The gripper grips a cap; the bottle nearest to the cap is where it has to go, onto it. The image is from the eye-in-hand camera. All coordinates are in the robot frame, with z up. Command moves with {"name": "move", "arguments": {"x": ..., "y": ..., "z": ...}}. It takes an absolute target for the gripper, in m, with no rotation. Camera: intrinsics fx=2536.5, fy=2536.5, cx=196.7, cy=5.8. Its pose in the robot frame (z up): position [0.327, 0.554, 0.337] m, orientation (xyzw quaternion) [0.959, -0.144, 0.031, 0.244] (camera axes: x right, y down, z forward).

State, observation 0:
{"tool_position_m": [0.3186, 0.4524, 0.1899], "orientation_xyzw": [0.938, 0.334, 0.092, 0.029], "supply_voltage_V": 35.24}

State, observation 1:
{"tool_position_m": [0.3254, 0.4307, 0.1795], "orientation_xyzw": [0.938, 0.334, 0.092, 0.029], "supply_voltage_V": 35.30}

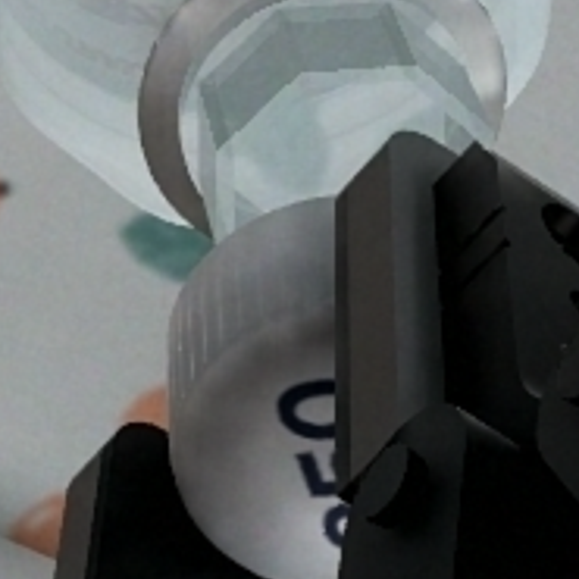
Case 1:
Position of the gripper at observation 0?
[0.3186, 0.4524, 0.1899]
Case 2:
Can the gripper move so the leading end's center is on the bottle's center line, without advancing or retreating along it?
{"name": "move", "arguments": {"x": 0.3295, "y": 0.4408, "z": 0.1795}}
